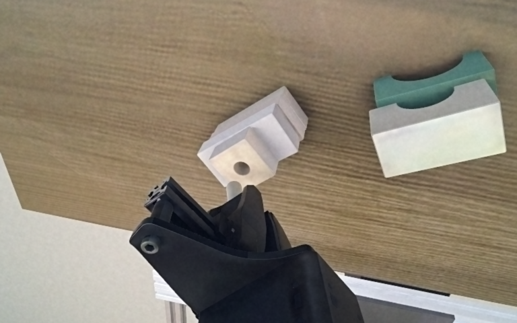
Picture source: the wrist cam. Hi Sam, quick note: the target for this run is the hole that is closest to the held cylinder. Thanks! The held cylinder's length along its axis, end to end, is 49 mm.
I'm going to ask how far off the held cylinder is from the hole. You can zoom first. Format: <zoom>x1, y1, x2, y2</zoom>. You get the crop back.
<zoom>180, 130, 280, 230</zoom>
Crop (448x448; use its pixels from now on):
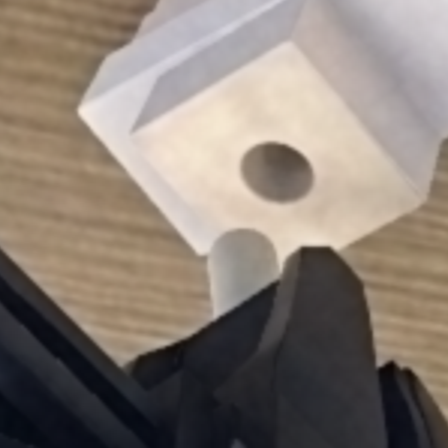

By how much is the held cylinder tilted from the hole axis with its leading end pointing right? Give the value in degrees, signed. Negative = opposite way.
-13

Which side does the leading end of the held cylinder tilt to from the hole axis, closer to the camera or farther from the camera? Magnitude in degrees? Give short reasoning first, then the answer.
Leading end at (242, 259)
10 mm back along its center line: (248, 296)
If it were straight, that would be at (223, 310)
The difference has a component of 18.3 px closer to the camera
At about 6.08 px/mm, that's 18.3 / 6.08 = 3.0 mm
Its back end leans asin(3.0 / 10) = 17° that way, so its leading end points farther from the camera
Final answer: 17° farther

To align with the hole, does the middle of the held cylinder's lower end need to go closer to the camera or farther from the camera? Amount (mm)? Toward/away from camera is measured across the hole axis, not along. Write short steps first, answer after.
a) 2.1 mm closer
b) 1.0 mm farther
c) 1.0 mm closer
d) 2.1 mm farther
Leading end at (242, 259), hole at (276, 173)
Gap along the axis ≈ 16.0 mm
Pushed straight in, it lands at (270, 184)
Its miss has a component of 12.1 px farther from the camera
Scale that way ≈ 5.87 px/mm
Offset = 12.1 / 5.87 = 2.1 mm
Final answer: a
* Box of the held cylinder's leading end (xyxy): [207, 228, 276, 290]
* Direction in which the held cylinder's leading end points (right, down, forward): [-0.13, -0.38, 0.91]
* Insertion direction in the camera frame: [0.18, -0.57, 0.80]
